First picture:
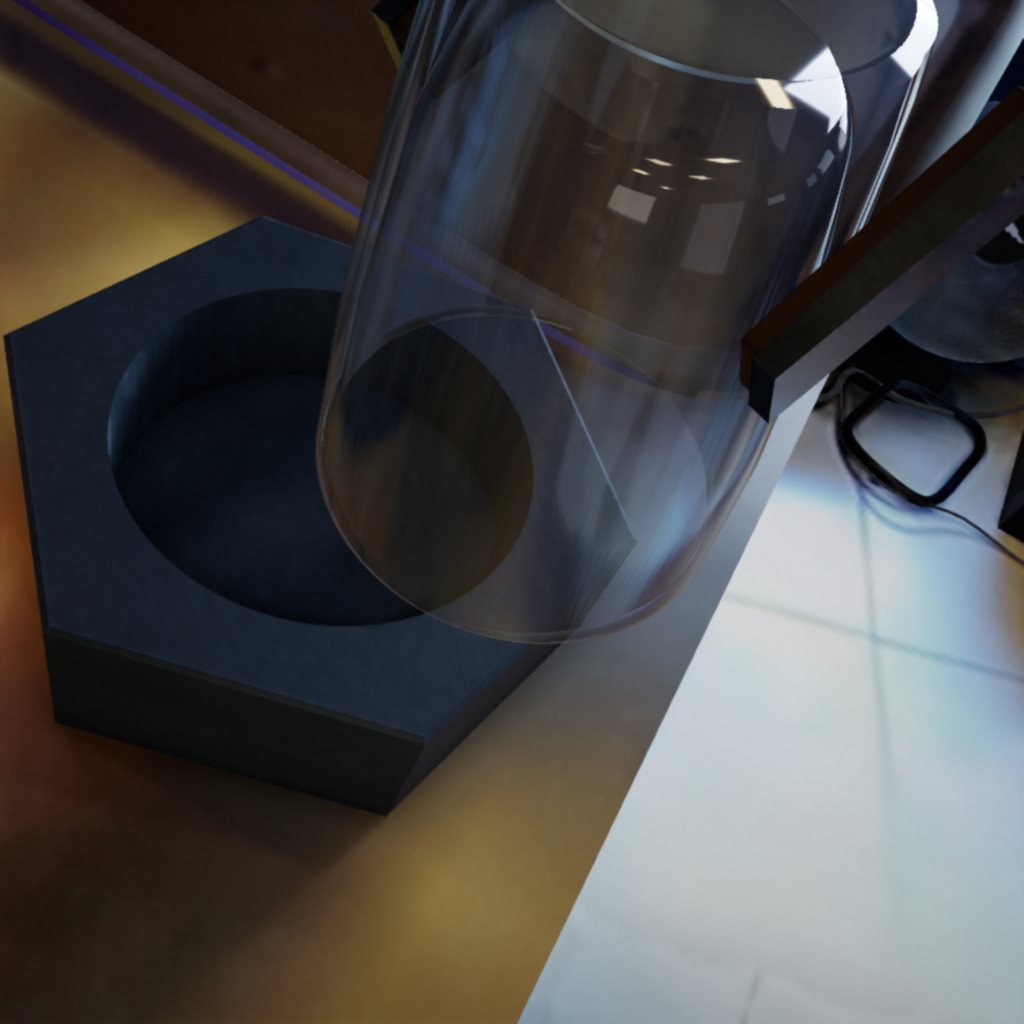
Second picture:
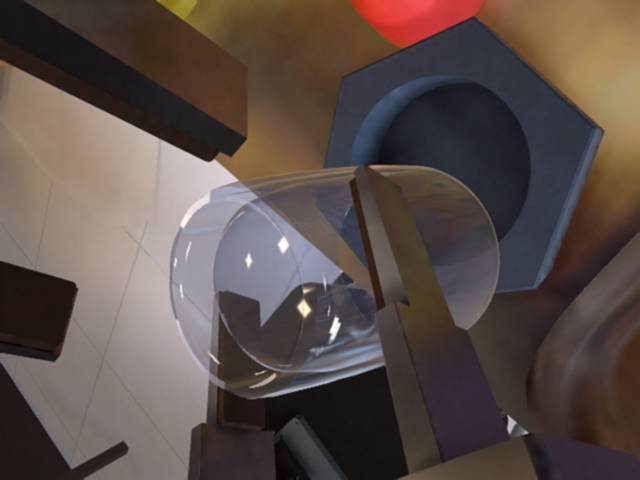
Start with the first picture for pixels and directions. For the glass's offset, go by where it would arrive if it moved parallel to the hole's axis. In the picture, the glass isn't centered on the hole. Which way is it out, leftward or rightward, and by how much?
Rightward, 35.5 mm
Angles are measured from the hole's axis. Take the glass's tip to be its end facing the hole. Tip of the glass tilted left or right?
Right
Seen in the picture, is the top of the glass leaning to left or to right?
left
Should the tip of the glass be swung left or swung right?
It should be swung left.
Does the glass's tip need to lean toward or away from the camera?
It needs to lean toward the camera.
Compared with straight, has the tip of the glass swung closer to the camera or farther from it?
farther
